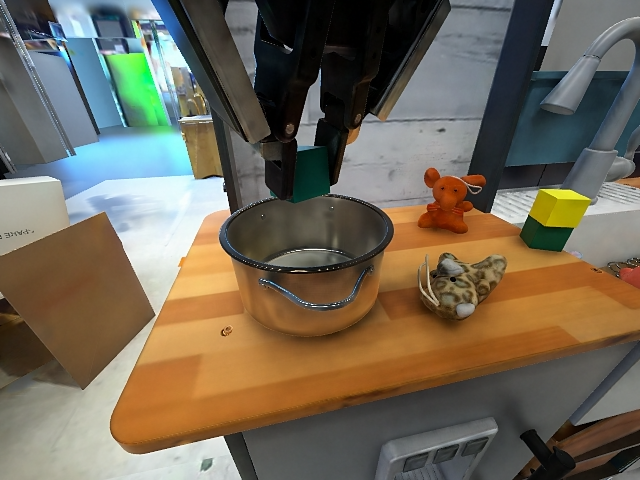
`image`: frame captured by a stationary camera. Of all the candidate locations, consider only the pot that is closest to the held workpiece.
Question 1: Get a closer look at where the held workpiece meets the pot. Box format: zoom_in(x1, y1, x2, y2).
zoom_in(150, 60, 510, 420)
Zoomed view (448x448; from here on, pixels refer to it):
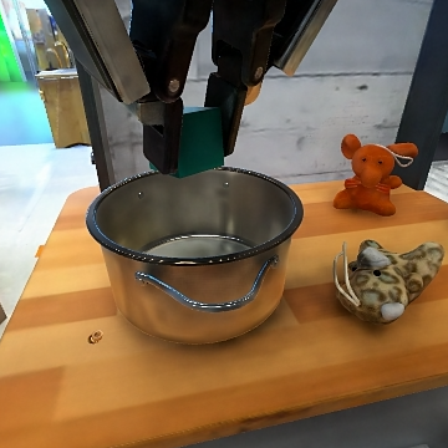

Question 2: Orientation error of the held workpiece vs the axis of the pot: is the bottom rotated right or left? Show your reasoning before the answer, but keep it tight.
Bottom at (186, 167)
20 mm back along its center line: (181, 129)
If it were straight, that would be at (184, 129)
The difference has a component of 2.5 px left
At about 1.97 px/mm, that's 2.5 / 1.97 = 1.3 mm
Its top leans asin(1.3 / 20) = 4° that way, so its bottom points right
Answer: right

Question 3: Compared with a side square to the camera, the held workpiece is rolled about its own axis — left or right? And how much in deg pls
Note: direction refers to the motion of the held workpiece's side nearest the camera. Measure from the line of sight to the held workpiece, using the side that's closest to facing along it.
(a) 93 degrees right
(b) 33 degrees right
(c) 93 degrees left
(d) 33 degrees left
b

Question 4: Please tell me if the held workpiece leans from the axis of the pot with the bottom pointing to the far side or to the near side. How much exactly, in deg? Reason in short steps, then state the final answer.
If it were straight, the held workpiece would be seen about 71° from end-on
It's seen about 75° from end-on
Its top leans 75 - 71 = 4° to the far side, so its bottom points to the near side
Answer: 4 degrees to the near side

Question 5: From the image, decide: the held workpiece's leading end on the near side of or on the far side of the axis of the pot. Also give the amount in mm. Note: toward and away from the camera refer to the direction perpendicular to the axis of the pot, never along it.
13.8 mm to the near side

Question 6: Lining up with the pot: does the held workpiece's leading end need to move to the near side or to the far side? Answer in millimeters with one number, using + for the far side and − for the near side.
+13.8

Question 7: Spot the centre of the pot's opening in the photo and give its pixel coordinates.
(195, 200)

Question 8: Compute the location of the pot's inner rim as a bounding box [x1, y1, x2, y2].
[94, 167, 294, 256]

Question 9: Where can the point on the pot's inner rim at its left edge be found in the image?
(96, 204)

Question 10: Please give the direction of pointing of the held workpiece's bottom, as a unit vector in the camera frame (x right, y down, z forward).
[0.09, 0.90, 0.43]

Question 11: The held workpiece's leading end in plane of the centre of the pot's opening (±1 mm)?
no

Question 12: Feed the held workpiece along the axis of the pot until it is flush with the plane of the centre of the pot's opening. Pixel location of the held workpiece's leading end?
(189, 210)

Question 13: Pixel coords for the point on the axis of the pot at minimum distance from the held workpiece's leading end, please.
(193, 158)

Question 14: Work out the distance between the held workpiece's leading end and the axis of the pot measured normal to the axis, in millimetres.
14.4
